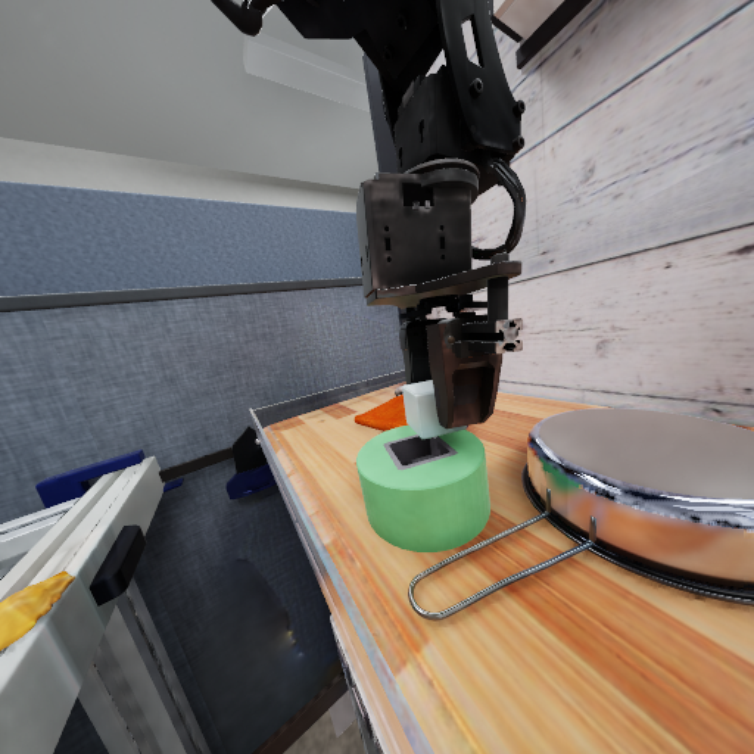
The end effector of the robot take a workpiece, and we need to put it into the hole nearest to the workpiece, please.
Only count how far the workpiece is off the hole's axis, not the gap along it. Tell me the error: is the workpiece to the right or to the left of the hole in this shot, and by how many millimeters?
To the right, 11 millimeters
